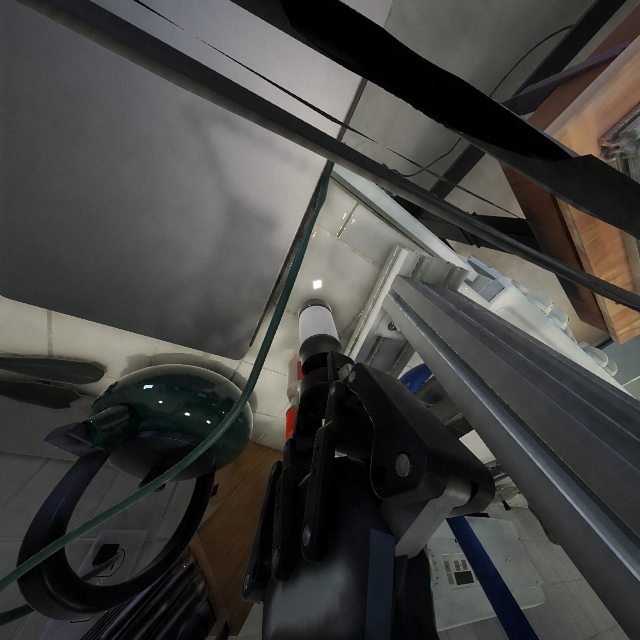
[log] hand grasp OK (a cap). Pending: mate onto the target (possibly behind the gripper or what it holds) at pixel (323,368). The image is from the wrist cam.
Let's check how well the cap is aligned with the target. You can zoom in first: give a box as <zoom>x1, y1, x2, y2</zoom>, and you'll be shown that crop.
<zoom>270, 320, 370, 420</zoom>
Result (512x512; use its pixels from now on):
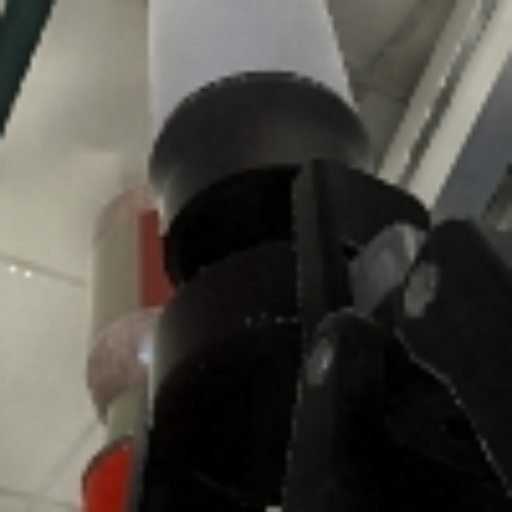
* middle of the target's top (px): (274, 249)
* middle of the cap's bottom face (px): (292, 342)
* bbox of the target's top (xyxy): [162, 165, 383, 325]
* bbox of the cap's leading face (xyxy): [150, 237, 432, 434]
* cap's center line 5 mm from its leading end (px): (296, 368)
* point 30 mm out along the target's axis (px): (297, 391)
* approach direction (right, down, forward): [-0.11, -0.53, 0.84]
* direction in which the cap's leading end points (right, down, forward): [-0.10, -0.51, 0.85]
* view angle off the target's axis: 46.3°
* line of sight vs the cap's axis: 50.2°
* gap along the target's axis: 24 mm
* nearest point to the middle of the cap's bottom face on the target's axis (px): (291, 358)
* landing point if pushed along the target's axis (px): (274, 234)
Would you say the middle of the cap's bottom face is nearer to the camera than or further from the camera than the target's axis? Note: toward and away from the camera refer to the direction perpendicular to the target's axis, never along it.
nearer
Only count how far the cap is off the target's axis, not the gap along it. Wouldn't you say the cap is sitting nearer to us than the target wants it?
Yes
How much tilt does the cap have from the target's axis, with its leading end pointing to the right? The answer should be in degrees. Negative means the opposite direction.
+0.3
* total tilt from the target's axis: 1.1°
